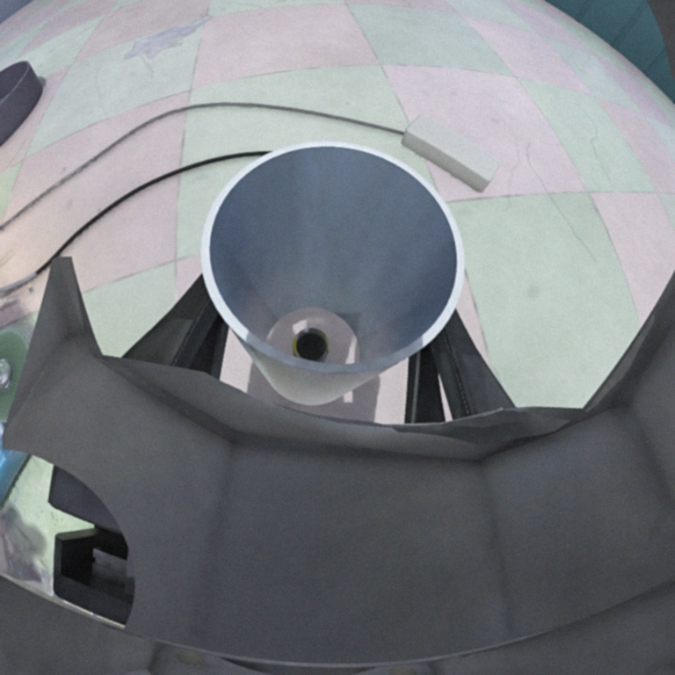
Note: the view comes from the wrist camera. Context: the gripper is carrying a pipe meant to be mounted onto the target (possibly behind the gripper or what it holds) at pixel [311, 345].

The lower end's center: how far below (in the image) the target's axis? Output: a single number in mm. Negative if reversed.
+7

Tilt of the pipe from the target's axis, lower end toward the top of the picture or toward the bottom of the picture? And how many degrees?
0 degrees

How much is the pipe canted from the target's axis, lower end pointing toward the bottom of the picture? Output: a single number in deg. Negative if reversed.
0

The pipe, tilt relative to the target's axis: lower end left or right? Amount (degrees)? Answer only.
left, 1 degree

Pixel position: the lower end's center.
(311,353)

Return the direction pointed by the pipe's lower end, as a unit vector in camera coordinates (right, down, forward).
[-0.11, 0.24, 0.96]

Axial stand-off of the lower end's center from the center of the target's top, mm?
Unclear when looking along the axis: roughly 0 to 14 mm. A look from the side would settle it.

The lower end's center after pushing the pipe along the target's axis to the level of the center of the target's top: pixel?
(311,356)

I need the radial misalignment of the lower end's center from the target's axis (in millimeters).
7 mm
